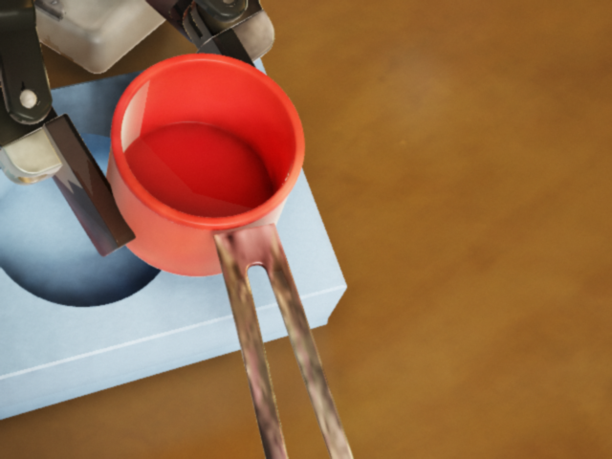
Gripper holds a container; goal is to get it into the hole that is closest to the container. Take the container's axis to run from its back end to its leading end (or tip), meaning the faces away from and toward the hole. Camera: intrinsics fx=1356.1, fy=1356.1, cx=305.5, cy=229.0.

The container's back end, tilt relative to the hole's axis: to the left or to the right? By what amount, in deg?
0°

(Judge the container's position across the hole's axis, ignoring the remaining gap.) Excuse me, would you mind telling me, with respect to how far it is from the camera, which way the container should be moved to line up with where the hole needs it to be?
Nearer the camera

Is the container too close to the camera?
No.
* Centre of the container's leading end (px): [192, 196]
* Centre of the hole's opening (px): [82, 217]
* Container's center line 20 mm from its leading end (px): [201, 164]
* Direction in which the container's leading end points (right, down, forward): [-0.19, 0.40, 0.90]
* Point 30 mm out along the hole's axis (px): [88, 170]
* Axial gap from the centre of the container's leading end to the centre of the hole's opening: 13.6 mm
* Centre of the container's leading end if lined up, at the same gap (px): [84, 197]
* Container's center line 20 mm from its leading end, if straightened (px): [202, 164]
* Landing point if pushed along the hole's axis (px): [187, 216]
